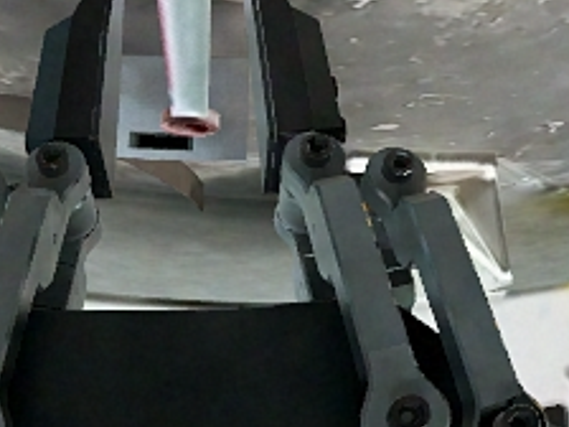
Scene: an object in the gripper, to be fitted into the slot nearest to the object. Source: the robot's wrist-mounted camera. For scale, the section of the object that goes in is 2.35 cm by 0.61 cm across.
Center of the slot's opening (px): [160, 141]
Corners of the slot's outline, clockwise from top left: [133, 132], [188, 134], [187, 149], [132, 147]
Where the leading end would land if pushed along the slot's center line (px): [192, 130]
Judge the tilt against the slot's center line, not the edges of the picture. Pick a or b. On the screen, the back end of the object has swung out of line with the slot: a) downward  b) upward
b
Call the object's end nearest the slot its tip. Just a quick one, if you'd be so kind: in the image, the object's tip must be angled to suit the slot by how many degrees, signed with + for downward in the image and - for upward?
-13°
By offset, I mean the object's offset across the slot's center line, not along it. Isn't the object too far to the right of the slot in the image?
Yes
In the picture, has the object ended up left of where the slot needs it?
No
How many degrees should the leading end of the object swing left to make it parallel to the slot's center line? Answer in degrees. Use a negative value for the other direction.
-2
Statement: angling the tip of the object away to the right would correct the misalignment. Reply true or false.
true
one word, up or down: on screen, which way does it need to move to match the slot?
down
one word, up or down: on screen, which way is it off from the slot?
up
